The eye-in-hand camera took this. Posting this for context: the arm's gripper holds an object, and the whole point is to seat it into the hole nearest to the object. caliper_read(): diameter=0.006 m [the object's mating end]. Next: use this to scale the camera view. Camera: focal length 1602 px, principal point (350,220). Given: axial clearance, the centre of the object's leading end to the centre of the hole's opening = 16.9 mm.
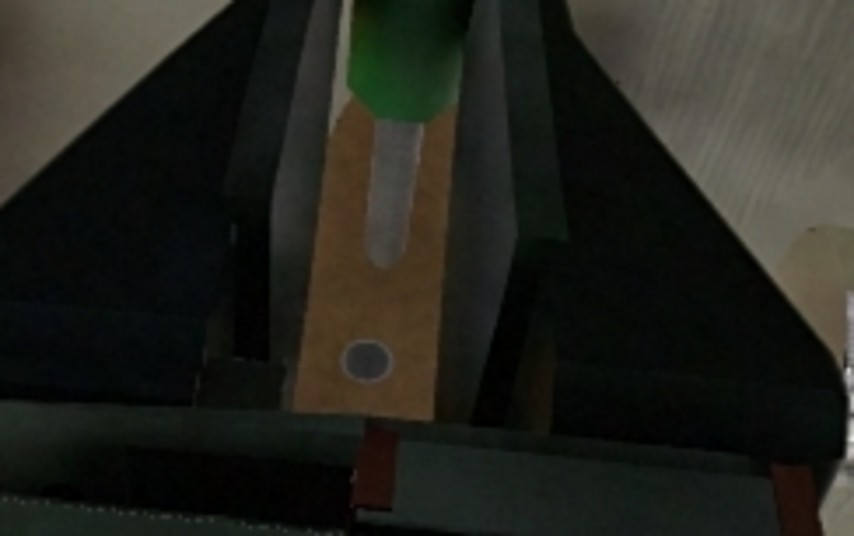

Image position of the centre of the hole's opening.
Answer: (367,361)
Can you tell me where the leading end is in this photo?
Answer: (382,259)
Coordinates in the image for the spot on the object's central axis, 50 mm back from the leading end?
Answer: (407,65)
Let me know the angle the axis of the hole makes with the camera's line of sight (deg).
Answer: 34°
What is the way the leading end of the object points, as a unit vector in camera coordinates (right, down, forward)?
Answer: [-0.04, 0.48, 0.87]
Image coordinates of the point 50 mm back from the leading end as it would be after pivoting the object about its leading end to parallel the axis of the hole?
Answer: (414,10)
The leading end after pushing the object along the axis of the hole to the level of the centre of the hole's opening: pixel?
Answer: (374,326)
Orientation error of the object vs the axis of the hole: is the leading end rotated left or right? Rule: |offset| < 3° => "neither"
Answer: neither
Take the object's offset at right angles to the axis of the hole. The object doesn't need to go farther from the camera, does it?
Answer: No, it doesn't.
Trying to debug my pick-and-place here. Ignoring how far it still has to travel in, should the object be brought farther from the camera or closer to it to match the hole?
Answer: Closer
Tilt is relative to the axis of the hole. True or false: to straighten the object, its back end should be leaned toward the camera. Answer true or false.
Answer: false
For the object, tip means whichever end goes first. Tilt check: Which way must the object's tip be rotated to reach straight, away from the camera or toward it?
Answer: The tip must be rotated 10° toward the camera.
